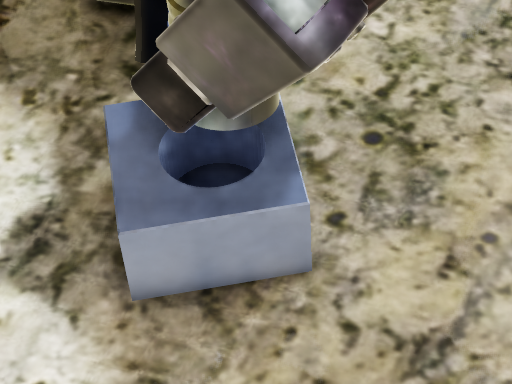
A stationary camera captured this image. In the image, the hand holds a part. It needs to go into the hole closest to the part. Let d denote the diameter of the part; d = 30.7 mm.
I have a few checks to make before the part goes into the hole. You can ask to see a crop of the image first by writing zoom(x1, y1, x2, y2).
zoom(90, 0, 340, 250)
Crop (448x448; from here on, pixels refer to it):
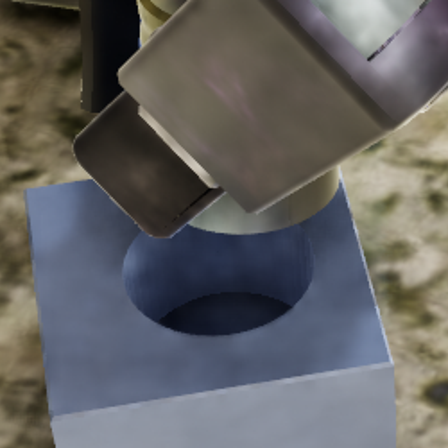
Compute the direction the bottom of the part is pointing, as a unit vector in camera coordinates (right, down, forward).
[0.02, 0.77, 0.64]
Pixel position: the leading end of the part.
[245, 177]
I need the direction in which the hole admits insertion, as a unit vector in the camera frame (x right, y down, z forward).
[0.06, 0.68, 0.73]
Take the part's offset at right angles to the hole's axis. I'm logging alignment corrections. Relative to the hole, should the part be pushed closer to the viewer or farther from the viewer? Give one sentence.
It should be pushed closer to the viewer.
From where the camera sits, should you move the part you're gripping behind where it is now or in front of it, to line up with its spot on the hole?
In front
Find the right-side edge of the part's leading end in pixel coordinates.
[339, 171]
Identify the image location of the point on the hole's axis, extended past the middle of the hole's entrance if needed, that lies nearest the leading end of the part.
[214, 231]
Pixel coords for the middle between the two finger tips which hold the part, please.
[175, 134]
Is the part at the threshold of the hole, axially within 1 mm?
No
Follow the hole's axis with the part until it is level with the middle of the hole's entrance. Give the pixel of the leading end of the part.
[248, 212]
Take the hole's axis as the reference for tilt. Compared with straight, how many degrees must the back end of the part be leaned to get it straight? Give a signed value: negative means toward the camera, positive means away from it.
-7°
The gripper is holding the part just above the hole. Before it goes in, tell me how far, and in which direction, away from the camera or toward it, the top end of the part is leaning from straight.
7 degrees, away from the camera
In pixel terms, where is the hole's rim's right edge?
[314, 254]
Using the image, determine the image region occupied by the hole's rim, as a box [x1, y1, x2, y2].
[122, 199, 314, 335]
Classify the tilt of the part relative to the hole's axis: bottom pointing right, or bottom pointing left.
Left
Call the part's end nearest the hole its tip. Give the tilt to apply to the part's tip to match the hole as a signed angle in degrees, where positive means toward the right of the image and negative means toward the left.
+3°
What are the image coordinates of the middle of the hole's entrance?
[218, 265]
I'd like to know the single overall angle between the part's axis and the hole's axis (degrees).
8
